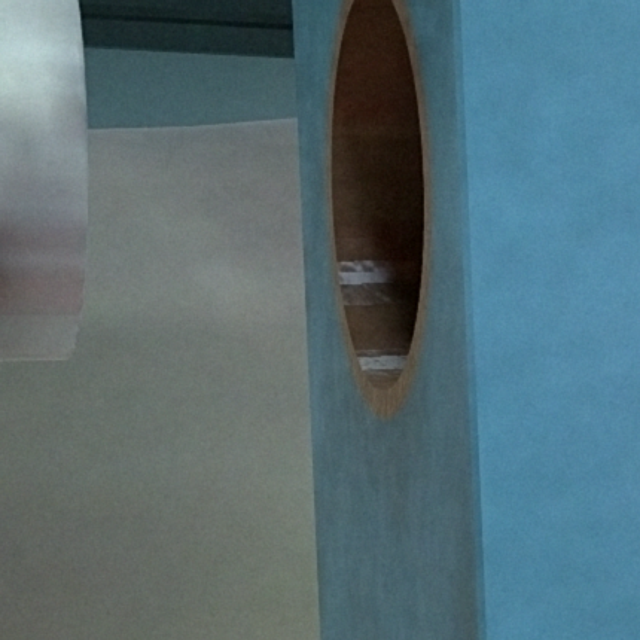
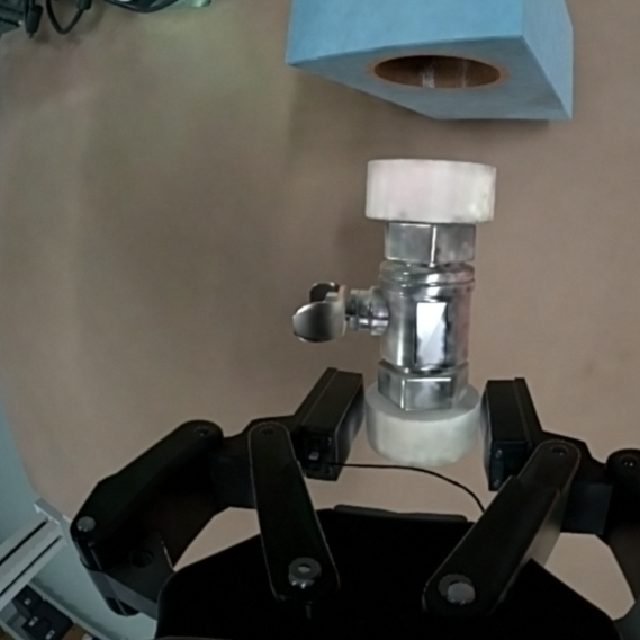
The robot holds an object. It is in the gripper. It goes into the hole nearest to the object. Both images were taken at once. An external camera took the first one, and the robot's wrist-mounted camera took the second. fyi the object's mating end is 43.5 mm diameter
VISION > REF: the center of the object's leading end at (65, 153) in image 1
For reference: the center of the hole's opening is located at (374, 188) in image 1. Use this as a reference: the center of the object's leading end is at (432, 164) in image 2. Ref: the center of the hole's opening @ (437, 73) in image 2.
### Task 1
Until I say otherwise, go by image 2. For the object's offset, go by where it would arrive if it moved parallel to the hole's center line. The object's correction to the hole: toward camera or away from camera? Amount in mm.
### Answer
Away from camera, 4.2 mm.
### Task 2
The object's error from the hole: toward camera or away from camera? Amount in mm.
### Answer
Toward camera, 4.2 mm.
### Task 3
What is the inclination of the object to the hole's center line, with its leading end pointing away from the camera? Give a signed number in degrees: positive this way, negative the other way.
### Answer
1
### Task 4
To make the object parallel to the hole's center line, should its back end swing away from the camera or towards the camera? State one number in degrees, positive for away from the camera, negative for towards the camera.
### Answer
1
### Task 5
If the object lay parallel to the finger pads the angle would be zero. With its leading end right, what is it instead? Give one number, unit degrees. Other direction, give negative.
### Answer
1
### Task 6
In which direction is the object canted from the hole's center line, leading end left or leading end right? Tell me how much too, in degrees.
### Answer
right, 1 degree
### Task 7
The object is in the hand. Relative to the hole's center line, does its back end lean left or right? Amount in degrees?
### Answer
left, 1 degree
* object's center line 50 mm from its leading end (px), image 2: (425, 308)
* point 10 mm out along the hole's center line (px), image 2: (435, 100)
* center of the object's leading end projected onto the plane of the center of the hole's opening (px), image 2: (436, 70)
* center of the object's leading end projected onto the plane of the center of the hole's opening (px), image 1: (375, 151)
